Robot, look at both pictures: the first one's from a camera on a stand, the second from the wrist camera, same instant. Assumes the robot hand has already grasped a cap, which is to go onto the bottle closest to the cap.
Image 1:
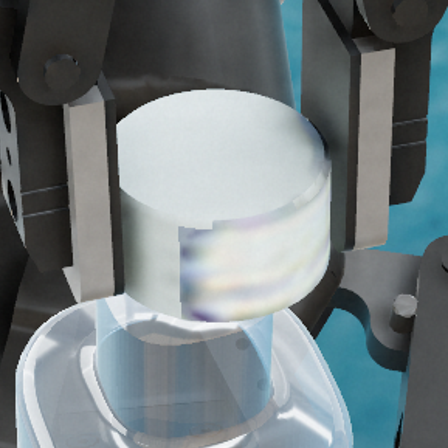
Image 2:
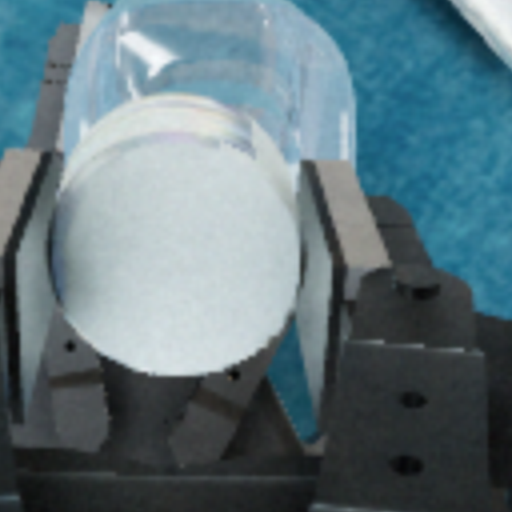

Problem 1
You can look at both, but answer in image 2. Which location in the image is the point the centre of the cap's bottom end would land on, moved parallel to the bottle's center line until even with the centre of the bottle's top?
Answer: (177, 204)
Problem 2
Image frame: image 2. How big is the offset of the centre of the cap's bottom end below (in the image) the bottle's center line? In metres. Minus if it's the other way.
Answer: 0.002
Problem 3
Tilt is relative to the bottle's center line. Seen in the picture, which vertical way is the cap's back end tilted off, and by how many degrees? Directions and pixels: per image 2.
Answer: Down, 8°
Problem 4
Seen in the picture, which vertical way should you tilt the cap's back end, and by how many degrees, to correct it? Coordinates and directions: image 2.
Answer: Up, 8°
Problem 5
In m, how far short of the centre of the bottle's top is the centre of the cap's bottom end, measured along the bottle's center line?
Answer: 0.002 m
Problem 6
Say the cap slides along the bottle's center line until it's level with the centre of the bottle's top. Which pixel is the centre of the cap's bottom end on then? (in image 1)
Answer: (216, 261)
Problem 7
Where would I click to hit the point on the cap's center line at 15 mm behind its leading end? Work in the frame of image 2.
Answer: (176, 254)
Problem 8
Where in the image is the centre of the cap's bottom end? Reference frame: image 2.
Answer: (177, 209)
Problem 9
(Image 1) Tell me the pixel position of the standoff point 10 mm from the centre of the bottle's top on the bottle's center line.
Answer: (184, 229)
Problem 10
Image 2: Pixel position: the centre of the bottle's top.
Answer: (216, 193)
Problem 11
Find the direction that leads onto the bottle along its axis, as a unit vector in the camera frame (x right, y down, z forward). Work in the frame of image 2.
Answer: [-0.07, -0.17, 0.98]
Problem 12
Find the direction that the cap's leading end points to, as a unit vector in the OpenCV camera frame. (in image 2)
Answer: [-0.06, -0.30, 0.95]
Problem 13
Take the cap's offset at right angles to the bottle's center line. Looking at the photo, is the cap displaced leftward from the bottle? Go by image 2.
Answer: Yes
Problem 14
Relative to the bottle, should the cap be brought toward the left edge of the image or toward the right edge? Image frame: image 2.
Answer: It should be brought toward the right edge.
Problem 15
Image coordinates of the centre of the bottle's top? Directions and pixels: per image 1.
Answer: (184, 277)
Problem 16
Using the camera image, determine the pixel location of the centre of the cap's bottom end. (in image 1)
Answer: (216, 250)
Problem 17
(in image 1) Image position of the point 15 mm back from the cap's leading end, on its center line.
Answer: (214, 170)
